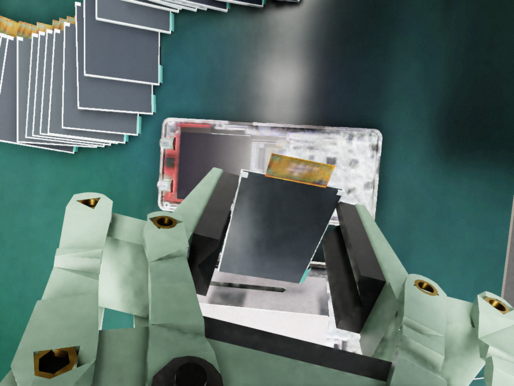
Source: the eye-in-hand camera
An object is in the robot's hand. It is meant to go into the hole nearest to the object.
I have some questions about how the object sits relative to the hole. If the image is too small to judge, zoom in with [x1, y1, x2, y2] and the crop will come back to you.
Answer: [160, 130, 390, 360]
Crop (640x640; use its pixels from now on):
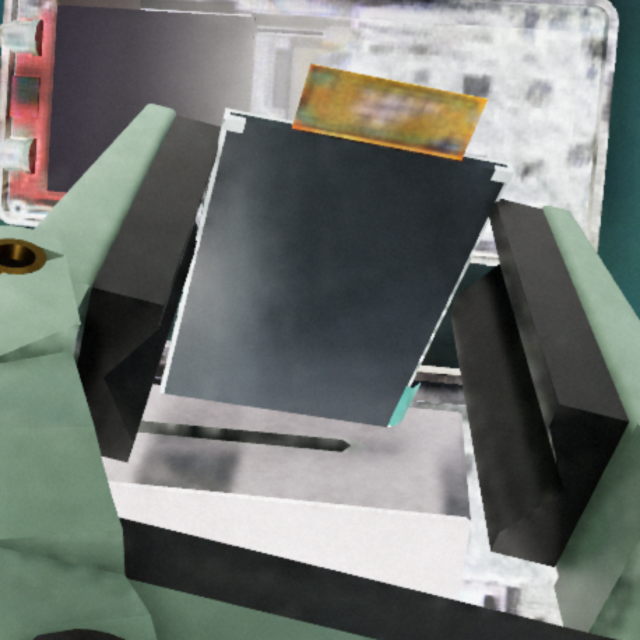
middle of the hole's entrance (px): (231, 435)
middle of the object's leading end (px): (281, 409)
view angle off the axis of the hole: 46.0°
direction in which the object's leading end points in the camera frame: [-0.21, 0.78, 0.60]
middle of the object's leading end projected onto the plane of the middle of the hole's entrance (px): (280, 452)
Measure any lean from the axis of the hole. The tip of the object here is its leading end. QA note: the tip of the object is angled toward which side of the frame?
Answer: Left
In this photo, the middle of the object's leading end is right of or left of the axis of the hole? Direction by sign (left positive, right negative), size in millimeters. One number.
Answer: -9
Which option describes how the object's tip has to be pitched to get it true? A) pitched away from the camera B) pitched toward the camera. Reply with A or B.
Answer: B
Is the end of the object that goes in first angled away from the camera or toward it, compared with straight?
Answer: away
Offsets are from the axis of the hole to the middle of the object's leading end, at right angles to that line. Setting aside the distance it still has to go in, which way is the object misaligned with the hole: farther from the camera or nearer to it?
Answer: Nearer
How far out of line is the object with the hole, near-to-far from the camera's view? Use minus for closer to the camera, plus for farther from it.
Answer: -4 mm
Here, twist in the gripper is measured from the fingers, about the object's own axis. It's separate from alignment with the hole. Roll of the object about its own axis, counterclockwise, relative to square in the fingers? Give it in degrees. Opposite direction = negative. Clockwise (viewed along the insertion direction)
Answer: 7.2
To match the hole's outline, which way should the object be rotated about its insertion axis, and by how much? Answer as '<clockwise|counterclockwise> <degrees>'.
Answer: clockwise 7.4
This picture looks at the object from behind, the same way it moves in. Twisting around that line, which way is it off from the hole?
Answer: Counterclockwise.
